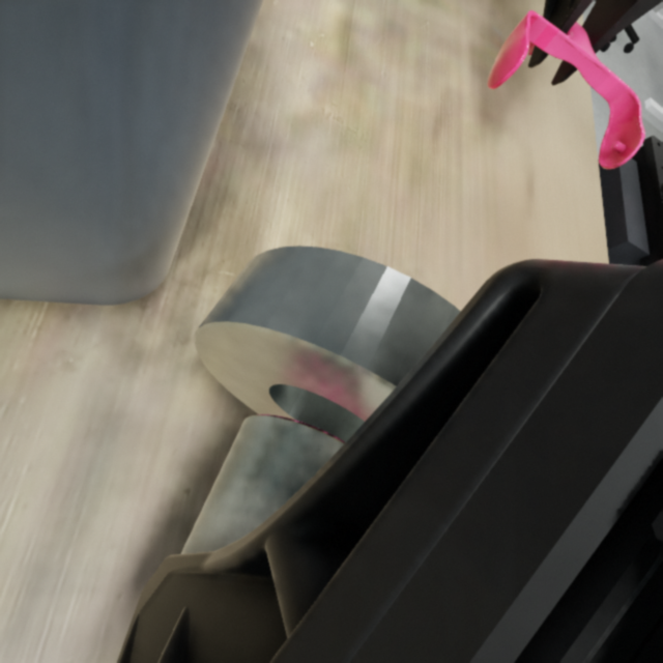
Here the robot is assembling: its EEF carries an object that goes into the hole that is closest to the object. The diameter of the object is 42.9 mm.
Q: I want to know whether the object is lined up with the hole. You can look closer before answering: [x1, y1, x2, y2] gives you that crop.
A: [190, 320, 420, 550]
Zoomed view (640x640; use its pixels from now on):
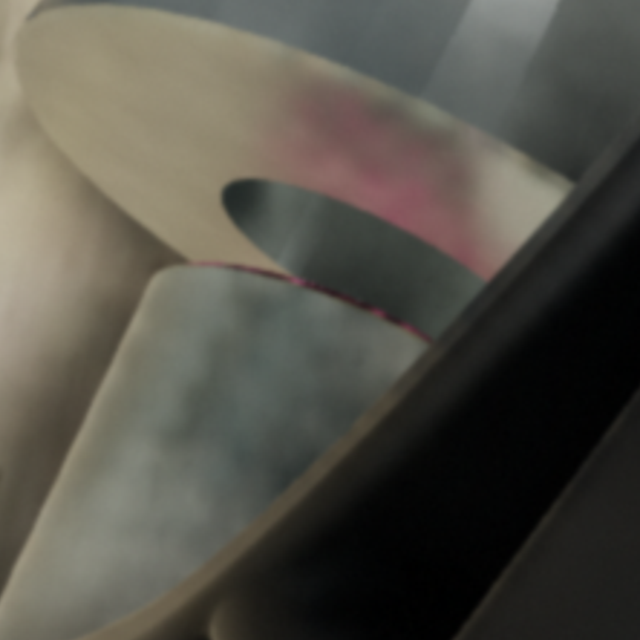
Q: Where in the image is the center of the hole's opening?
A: (377, 278)
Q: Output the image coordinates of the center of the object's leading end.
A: (320, 341)
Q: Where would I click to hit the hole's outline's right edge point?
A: (537, 363)
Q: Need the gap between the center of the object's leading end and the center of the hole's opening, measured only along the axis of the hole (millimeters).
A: 9.5 mm
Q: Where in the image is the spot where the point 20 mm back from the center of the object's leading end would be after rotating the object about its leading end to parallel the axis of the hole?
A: (237, 503)
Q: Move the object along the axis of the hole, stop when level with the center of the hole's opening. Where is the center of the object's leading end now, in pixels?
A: (355, 272)
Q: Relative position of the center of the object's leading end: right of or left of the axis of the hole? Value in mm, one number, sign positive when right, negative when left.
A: -2.7
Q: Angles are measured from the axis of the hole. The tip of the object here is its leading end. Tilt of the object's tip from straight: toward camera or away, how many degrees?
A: Away, 4°
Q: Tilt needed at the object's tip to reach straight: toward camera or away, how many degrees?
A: Toward, 4°
